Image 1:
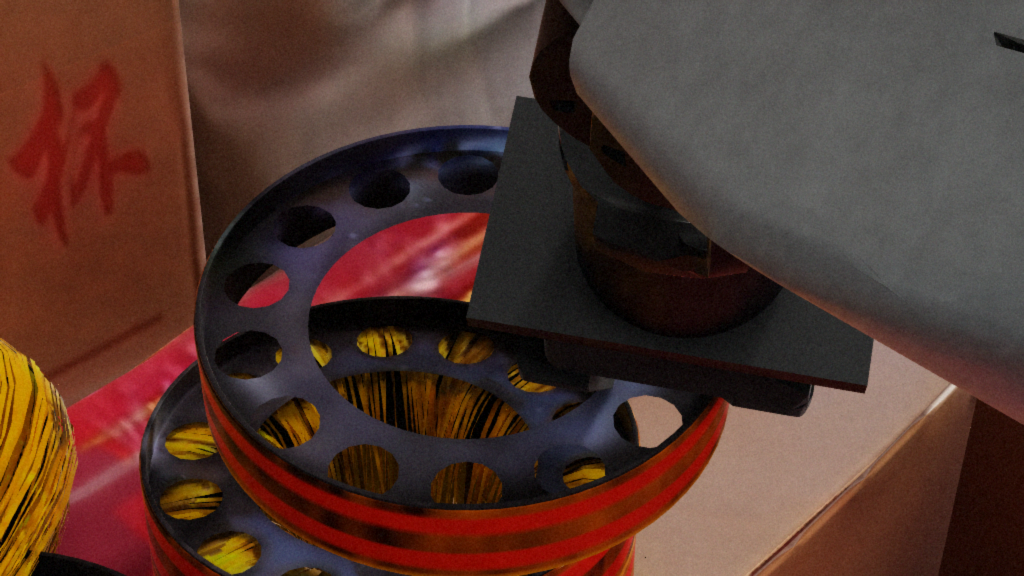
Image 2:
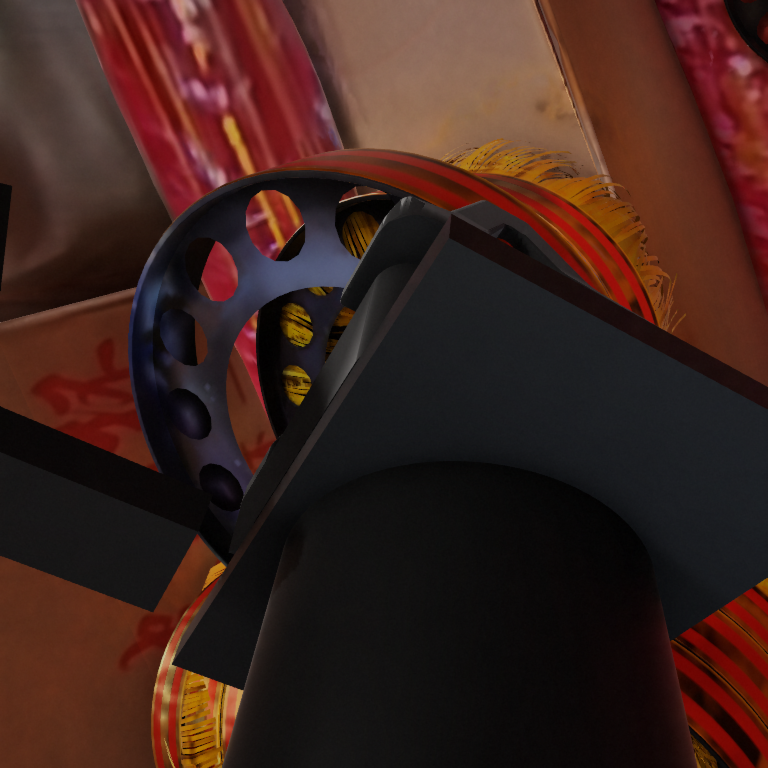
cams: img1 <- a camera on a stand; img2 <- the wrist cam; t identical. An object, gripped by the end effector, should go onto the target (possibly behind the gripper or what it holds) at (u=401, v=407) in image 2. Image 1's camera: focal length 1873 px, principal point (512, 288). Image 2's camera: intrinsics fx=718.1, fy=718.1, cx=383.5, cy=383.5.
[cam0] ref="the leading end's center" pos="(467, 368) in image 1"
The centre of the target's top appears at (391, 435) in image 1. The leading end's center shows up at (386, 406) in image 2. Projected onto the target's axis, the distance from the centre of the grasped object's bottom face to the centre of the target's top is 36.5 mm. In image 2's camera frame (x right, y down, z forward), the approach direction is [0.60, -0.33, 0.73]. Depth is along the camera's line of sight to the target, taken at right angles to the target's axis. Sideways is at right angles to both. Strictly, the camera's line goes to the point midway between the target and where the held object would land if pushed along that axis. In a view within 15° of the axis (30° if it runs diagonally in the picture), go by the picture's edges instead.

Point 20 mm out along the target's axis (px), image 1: (389, 387)
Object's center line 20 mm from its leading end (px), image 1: (467, 324)
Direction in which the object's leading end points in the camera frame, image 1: [-0.01, 0.72, 0.70]
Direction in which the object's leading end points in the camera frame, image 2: [0.46, -0.42, 0.78]
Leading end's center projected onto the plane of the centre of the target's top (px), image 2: (445, 372)
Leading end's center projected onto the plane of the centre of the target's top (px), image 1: (468, 457)

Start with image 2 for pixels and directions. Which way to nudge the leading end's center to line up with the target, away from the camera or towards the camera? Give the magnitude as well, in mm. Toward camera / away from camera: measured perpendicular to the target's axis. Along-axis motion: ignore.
28 mm away

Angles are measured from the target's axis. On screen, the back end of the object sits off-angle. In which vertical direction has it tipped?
Down

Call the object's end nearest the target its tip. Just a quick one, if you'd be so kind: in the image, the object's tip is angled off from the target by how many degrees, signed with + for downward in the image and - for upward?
-9°

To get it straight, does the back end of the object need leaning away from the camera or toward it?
Away from the camera

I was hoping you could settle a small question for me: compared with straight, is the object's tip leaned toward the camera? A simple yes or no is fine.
No
